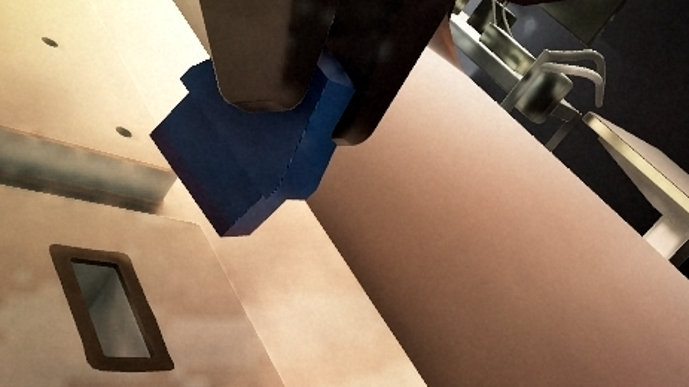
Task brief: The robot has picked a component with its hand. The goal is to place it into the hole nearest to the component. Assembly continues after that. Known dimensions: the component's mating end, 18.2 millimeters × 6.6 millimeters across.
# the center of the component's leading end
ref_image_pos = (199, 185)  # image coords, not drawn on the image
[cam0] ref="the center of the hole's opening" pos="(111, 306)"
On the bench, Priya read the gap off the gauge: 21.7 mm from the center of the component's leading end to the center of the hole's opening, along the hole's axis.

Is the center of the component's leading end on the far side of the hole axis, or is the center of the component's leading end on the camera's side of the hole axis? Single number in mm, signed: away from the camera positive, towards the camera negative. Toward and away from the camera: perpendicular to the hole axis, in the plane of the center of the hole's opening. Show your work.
Lower end at (199, 185), hole at (111, 306)
Gap along the axis ≈ 21.7 mm
Pushed straight in, it lands at (125, 295)
Its miss has a component of 16.5 px away from the camera
Scale that way ≈ 4.3 px/mm
Offset = 16.5 / 4.3 = 3.8 mm
Answer: 3.8
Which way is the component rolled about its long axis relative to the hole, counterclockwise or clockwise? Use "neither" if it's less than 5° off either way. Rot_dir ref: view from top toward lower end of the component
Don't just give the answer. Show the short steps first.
Across its lower end, its midline runs from (165, 136) to (235, 236)
Matched to the hole, that would run from (182, 141) to (218, 234)
So it's rolled about 20° counterclockwise
Answer: Counterclockwise
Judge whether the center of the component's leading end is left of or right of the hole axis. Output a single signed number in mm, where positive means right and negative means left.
0.8
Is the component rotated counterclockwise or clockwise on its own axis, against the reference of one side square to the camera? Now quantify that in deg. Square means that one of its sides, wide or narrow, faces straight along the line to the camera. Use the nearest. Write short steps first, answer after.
Across its lower end, its midline runs from (165, 136) to (235, 236)
Square to the camera, that would run from (147, 139) to (250, 229)
So it's rolled about 28° clockwise
Answer: 28° clockwise
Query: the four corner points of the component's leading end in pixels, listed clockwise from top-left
(148, 134), (181, 139), (249, 235), (220, 237)
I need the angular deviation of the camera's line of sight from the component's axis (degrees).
62
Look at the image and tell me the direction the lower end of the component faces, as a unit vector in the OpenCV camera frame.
[-0.73, 0.63, 0.26]
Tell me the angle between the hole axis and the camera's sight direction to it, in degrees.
53
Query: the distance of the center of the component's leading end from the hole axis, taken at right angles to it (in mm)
3.9
